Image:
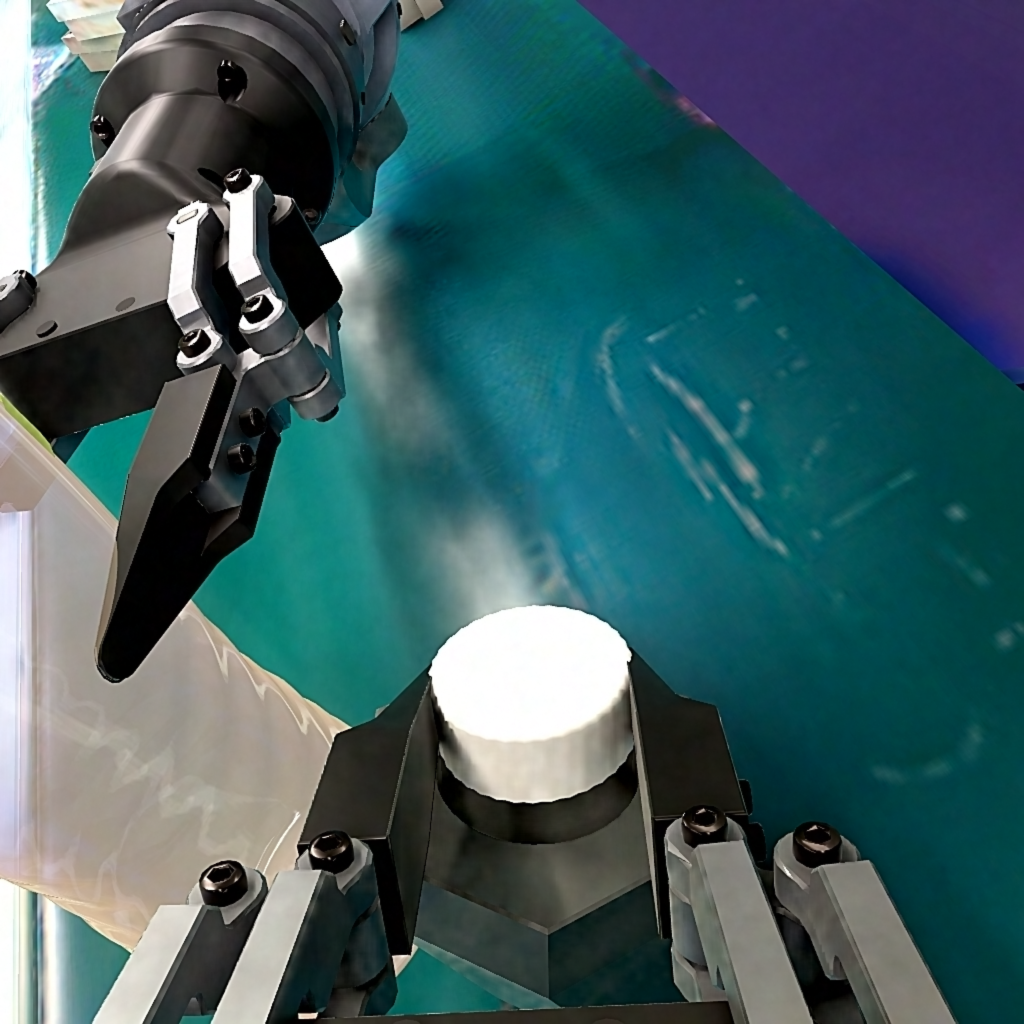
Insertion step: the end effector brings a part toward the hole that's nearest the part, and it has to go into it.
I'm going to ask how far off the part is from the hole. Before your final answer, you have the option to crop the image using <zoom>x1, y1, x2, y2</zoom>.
<zoom>310, 550, 690, 930</zoom>
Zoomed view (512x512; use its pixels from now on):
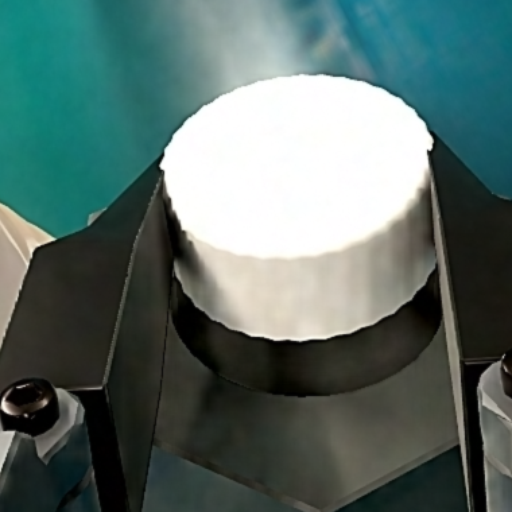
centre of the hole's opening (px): x=306, y=290
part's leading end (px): x=306, y=240
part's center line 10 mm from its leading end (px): x=299, y=184
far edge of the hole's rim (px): x=304, y=201
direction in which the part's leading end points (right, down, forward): [0.11, 0.85, 0.51]
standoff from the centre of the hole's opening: 11 mm
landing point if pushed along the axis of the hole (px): x=307, y=300
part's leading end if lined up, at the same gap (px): x=305, y=230
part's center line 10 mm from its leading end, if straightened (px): x=305, y=182

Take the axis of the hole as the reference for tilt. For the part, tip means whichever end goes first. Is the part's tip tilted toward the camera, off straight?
No.

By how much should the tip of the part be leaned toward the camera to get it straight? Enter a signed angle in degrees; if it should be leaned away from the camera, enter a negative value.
2°

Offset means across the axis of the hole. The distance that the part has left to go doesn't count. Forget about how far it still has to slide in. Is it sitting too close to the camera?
Yes

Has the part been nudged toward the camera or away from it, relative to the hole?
Toward it

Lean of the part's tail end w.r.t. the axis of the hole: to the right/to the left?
left

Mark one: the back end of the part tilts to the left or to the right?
left
